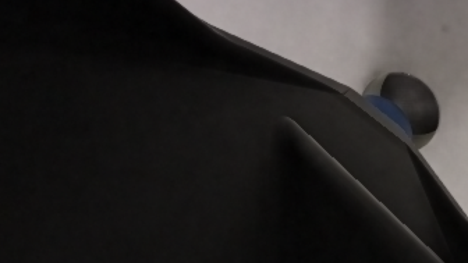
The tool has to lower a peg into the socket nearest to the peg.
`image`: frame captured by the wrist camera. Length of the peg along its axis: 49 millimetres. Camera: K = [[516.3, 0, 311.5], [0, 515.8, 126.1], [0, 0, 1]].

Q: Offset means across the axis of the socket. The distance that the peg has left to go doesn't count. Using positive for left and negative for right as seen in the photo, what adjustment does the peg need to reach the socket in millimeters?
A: -2 mm

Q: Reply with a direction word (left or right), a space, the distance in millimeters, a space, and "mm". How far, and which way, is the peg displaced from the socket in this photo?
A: left 2 mm

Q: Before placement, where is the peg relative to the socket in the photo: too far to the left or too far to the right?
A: It's too far to the left.

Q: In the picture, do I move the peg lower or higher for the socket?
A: Move it higher in the picture.

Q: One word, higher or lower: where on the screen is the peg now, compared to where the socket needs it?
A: lower

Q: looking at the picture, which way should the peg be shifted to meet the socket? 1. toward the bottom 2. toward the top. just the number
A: 2

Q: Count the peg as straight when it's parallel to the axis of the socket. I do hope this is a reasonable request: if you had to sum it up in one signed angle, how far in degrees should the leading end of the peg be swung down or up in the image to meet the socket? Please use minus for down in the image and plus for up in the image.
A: +5.3°

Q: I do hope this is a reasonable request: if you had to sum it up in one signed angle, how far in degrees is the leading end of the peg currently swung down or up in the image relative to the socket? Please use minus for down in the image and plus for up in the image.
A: -5.3°

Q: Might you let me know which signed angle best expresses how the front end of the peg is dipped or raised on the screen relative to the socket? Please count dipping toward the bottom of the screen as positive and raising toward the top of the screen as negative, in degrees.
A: +5.3°

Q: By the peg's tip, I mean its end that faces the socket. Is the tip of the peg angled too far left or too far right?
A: Too far left

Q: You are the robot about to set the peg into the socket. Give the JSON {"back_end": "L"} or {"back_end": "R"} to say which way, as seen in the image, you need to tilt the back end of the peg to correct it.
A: {"back_end": "L"}

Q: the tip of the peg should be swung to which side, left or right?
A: right
